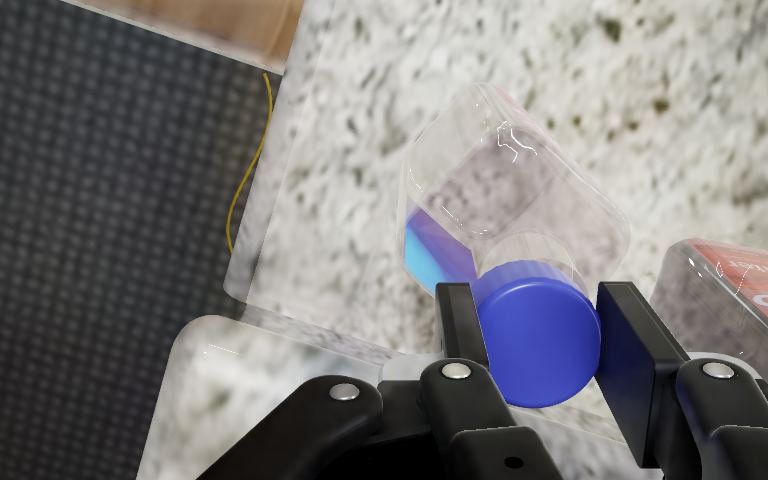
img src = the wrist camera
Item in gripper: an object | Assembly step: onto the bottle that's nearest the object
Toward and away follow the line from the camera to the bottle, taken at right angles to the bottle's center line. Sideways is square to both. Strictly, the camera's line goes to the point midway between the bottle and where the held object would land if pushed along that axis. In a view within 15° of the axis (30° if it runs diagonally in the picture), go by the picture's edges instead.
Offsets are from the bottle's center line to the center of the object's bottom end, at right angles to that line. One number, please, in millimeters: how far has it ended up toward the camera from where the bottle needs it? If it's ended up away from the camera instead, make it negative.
+2.4 mm

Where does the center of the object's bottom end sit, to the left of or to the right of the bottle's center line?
left

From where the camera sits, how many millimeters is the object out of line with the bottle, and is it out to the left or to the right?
4.7 mm, to the left

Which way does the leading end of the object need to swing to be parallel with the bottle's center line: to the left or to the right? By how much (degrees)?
right, 4°

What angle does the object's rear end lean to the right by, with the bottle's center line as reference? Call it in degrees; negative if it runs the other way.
4

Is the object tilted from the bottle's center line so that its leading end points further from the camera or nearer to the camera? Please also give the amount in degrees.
further, 6°

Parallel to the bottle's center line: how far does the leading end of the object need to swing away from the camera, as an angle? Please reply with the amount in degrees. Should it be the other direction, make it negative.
-6
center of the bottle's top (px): (537, 306)
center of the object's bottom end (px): (523, 323)
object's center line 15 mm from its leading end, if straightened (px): (532, 351)
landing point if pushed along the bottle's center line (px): (516, 303)
